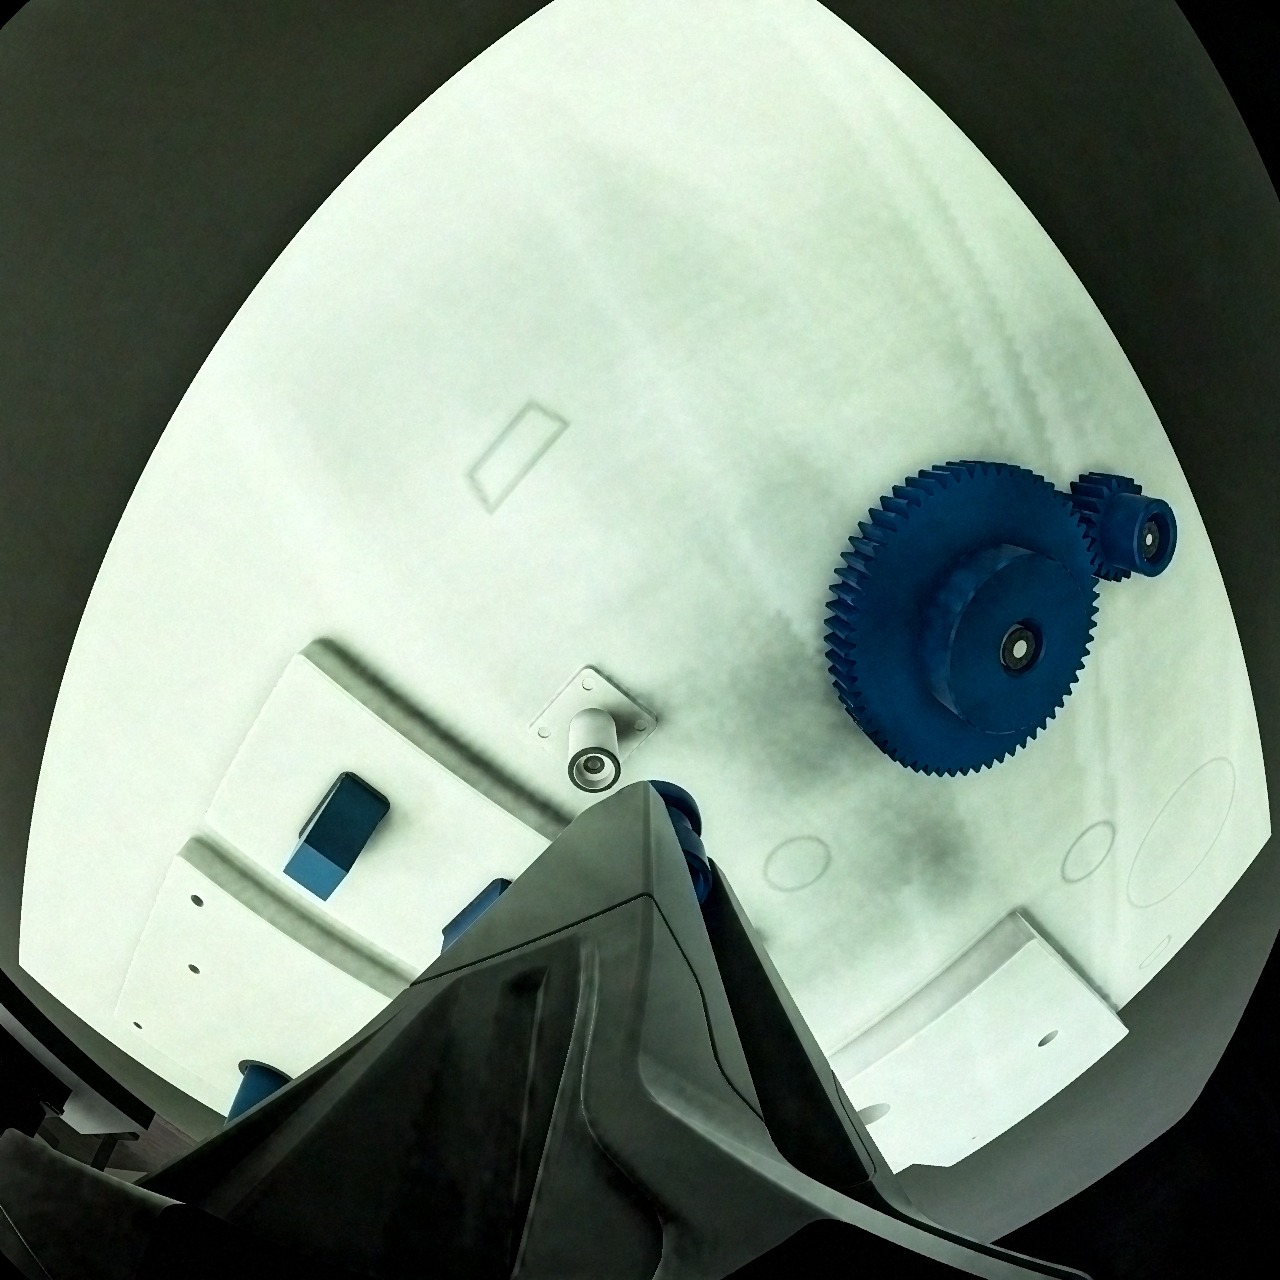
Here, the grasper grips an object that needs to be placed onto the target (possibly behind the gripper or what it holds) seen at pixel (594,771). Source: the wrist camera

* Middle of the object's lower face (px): (650, 819)
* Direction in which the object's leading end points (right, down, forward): [-0.07, -0.32, 0.94]
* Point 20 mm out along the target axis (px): (597, 847)

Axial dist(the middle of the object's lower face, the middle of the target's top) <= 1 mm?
No
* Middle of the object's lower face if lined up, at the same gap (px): (595, 804)
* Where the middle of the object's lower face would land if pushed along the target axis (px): (643, 786)

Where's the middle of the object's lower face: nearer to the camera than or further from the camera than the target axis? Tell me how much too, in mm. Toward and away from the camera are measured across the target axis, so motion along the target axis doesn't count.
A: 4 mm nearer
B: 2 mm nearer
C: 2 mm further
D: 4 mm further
D

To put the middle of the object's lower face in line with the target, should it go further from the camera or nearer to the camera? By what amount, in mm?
Nearer, 4 mm
